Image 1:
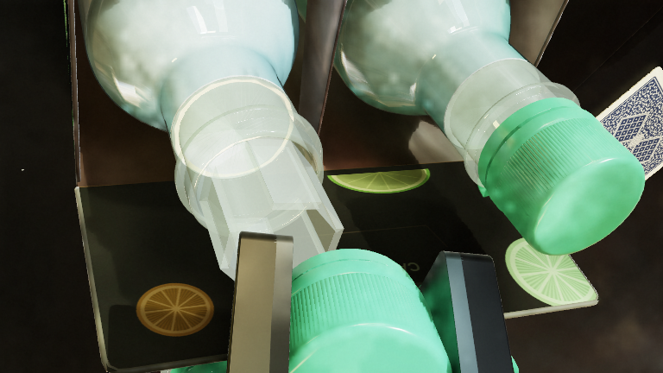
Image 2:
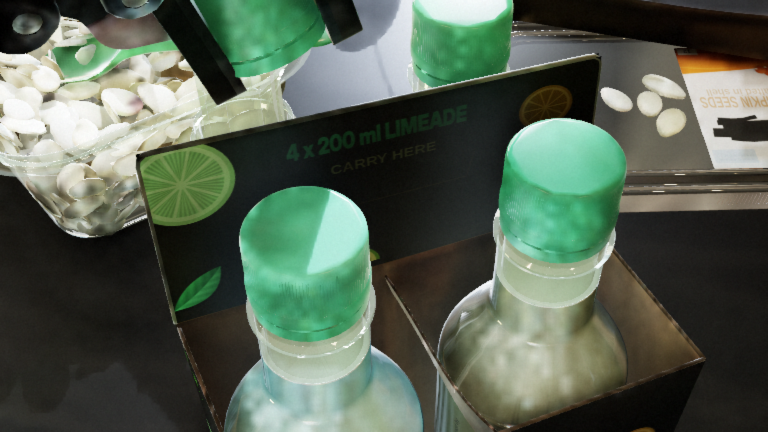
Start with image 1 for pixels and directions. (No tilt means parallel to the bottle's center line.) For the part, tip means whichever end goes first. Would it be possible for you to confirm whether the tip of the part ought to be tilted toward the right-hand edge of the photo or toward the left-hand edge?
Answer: It ought to be tilted toward the left-hand edge.
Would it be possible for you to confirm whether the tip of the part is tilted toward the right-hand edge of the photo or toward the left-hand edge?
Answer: It is tilted toward the right-hand edge.
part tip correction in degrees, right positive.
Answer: -7
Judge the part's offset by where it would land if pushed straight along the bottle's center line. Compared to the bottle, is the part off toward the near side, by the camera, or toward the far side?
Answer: Toward the far side, 9.6 mm.
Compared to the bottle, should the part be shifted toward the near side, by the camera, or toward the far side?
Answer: Toward the near side, 9.6 mm.
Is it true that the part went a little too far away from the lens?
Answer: Yes
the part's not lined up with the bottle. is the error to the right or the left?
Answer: to the right
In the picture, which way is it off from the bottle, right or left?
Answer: right
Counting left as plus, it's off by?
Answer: -4.5 mm
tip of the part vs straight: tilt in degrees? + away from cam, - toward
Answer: +22°
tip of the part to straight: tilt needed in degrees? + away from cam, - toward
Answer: -22°
